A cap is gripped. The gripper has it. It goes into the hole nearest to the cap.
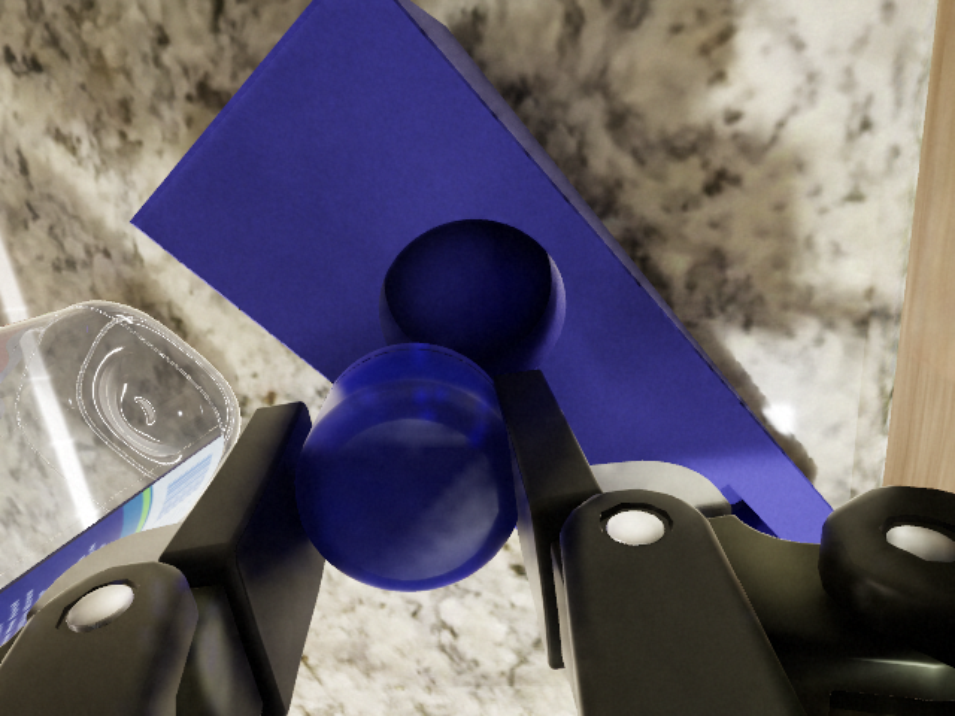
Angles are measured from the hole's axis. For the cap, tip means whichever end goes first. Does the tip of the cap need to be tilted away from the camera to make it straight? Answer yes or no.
no

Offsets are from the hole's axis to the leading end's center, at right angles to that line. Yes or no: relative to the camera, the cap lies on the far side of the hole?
Yes

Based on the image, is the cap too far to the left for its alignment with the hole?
Yes
